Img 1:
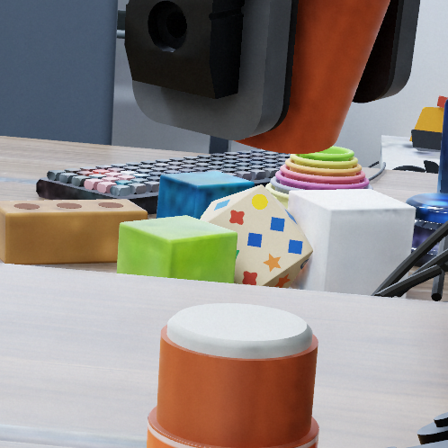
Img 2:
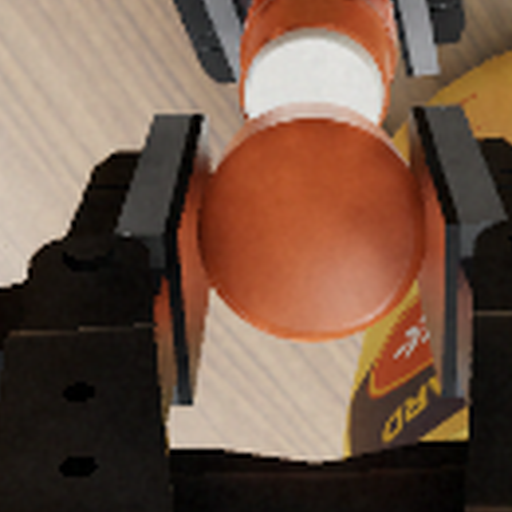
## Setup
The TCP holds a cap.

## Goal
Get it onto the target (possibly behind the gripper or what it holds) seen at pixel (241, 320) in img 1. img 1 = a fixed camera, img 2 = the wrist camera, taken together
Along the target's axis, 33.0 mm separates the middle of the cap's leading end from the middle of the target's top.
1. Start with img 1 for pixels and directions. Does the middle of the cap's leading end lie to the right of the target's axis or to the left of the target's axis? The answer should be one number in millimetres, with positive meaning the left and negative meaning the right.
1.0
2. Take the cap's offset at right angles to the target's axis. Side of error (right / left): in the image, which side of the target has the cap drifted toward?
Left
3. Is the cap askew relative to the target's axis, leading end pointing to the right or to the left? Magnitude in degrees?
Left, 14.0°
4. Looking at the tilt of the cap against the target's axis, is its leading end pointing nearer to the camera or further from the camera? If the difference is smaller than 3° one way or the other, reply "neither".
Further
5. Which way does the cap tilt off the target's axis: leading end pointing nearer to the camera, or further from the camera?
Further
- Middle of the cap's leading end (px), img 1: (250, 108)
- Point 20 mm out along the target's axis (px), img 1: (250, 193)
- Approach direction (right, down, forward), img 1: [-0.05, 0.94, 0.34]
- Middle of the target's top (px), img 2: (312, 99)
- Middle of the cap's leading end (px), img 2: (310, 200)
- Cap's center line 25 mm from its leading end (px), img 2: (312, 235)
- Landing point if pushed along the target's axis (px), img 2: (322, 99)
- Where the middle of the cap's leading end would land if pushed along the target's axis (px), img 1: (234, 322)
